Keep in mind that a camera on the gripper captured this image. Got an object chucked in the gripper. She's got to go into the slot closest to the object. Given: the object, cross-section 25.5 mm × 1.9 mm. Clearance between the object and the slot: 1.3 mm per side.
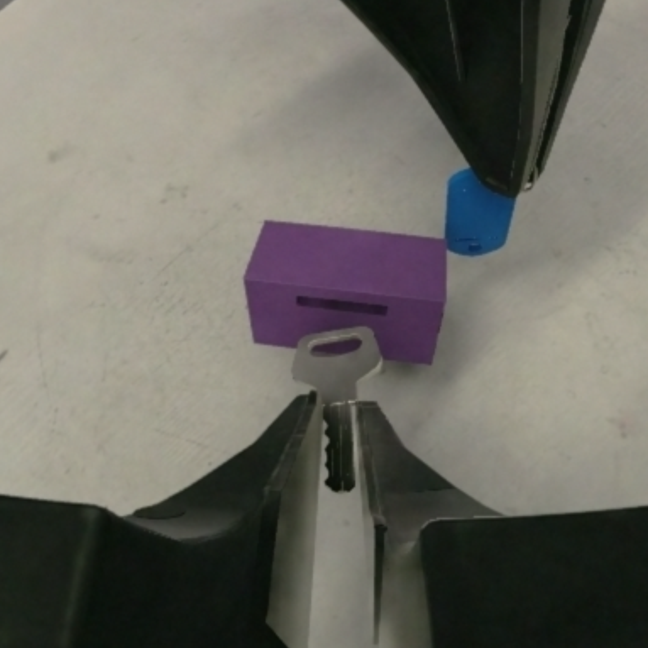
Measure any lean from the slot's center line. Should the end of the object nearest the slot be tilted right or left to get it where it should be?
right
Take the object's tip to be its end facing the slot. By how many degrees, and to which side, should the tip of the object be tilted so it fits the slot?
9.2° to the right
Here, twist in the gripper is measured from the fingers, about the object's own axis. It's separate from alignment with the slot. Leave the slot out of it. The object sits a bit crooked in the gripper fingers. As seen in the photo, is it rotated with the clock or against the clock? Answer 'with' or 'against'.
against
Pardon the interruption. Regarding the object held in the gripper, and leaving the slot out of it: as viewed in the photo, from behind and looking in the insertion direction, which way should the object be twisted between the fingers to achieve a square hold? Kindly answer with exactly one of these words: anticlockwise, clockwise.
clockwise
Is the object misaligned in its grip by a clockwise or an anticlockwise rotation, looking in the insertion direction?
Anticlockwise
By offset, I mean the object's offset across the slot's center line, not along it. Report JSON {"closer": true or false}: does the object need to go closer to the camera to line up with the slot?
{"closer": false}
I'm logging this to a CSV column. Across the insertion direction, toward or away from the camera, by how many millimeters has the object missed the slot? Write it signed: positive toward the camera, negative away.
2.0
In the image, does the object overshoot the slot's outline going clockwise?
No.
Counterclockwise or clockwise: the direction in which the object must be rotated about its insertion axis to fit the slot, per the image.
clockwise
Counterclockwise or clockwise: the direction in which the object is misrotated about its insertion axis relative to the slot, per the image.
counterclockwise
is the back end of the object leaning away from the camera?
no
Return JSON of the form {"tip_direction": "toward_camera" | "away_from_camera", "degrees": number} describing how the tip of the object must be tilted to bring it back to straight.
{"tip_direction": "toward_camera", "degrees": 2.2}
